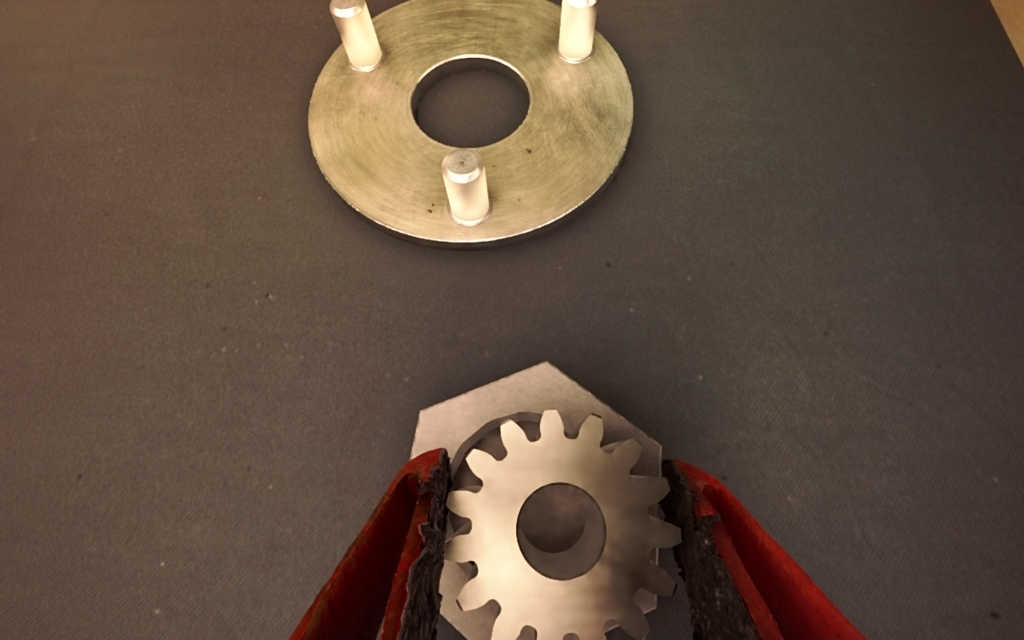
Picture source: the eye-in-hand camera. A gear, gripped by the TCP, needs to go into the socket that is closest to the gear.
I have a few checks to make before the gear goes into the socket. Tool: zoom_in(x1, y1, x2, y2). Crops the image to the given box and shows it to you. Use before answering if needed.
zoom_in(290, 200, 730, 640)
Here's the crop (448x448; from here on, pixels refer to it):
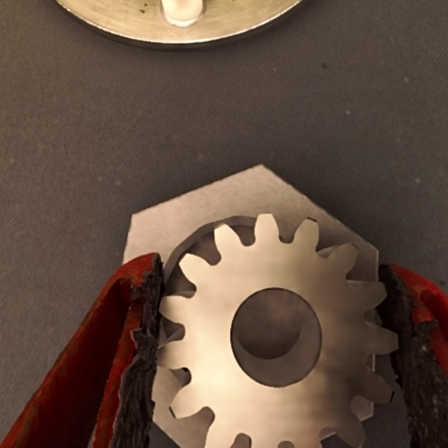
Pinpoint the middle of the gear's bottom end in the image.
(266, 321)
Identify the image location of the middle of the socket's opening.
(244, 307)
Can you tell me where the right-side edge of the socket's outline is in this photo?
(336, 307)
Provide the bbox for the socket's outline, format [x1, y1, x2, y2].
[153, 215, 335, 411]
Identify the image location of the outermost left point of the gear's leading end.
(171, 321)
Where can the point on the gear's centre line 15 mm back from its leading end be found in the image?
(271, 329)
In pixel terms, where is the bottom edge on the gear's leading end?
(269, 431)
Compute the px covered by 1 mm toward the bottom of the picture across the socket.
4.5
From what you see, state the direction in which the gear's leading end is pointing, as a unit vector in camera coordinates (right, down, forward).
[0.02, 0.30, 0.95]
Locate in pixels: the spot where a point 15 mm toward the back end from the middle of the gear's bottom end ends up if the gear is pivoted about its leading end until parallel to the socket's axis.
(271, 324)
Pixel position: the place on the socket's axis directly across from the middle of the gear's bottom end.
(244, 308)
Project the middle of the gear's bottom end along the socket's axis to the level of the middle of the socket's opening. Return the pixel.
(265, 320)
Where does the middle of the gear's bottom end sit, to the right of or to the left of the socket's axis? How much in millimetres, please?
right, 4.9 mm
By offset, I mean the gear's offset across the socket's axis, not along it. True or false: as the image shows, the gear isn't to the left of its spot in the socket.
True
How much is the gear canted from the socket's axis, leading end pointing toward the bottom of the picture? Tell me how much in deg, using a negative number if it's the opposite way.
-3
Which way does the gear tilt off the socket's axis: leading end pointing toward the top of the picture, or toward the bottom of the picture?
up
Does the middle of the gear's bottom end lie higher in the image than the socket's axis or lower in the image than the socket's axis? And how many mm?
lower, 2.8 mm
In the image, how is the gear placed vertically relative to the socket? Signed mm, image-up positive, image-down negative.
-2.8 mm
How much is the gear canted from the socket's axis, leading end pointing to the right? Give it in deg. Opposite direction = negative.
0
